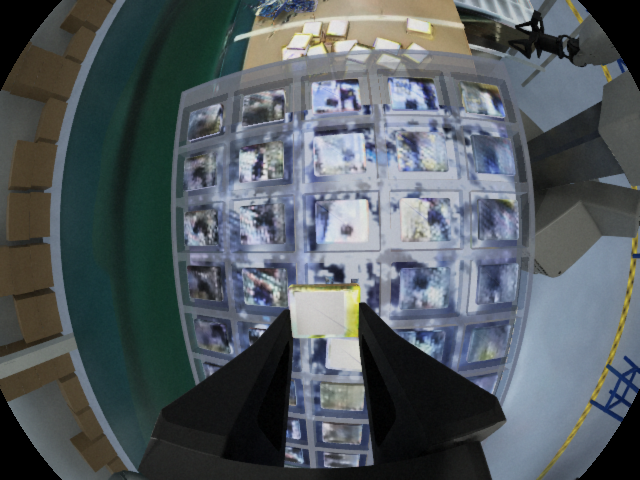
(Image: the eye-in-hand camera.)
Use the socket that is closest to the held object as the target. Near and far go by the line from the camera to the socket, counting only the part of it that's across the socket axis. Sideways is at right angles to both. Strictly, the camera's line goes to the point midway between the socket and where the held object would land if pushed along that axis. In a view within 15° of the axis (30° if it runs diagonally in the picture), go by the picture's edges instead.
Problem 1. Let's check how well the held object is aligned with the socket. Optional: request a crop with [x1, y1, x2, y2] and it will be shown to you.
[250, 230, 400, 380]
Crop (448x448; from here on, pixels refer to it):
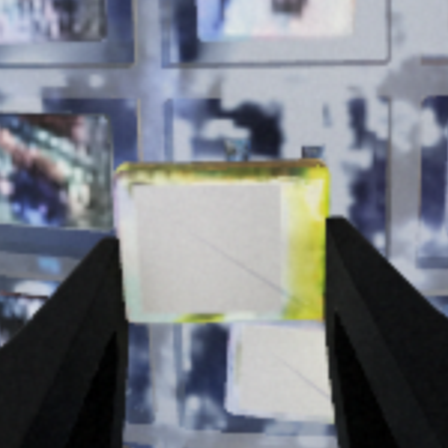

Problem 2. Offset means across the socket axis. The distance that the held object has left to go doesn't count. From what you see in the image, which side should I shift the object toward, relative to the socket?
The right

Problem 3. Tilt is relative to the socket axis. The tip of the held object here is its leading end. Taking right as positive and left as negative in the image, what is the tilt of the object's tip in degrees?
-11°

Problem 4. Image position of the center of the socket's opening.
(276, 186)

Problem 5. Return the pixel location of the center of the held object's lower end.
(223, 237)

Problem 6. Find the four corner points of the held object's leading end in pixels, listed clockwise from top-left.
(115, 160), (327, 155), (323, 305), (126, 309)

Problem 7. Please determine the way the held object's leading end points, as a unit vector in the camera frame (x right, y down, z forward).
[0.02, -0.14, 0.99]

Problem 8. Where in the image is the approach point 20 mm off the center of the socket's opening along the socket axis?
(265, 216)

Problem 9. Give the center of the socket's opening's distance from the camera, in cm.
14.8 cm

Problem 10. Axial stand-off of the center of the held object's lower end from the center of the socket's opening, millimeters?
35.0 mm

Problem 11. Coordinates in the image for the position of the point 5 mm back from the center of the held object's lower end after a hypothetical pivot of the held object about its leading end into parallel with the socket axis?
(217, 248)

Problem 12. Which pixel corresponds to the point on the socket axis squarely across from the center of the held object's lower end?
(254, 245)

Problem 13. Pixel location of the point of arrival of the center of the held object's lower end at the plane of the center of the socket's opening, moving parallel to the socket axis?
(253, 181)
